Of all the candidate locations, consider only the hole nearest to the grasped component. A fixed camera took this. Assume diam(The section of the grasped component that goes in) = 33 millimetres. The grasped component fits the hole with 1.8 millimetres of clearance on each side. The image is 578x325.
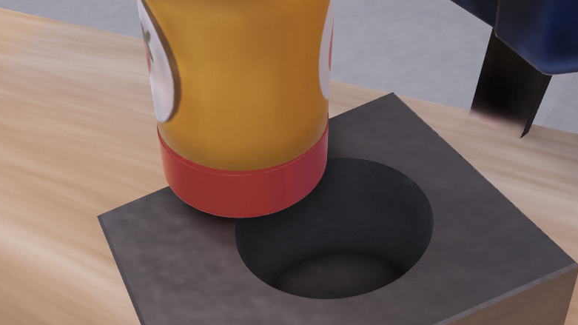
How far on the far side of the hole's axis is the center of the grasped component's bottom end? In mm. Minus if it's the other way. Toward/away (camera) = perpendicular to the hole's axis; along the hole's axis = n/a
+16.5
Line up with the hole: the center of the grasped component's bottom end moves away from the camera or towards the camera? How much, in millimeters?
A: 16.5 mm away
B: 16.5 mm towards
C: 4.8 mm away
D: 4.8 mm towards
B
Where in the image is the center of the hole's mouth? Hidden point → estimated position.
[330, 222]
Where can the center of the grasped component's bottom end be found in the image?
[244, 164]
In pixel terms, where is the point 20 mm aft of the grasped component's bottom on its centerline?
[239, 82]
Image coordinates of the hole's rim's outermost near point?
[346, 297]
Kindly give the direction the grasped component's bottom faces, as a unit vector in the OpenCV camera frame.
[0.12, 0.65, 0.75]
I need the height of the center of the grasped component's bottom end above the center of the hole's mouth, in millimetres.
4.0
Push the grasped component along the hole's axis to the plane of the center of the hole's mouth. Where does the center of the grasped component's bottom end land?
[247, 178]
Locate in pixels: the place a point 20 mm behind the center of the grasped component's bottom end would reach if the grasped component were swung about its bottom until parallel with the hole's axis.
[226, 83]
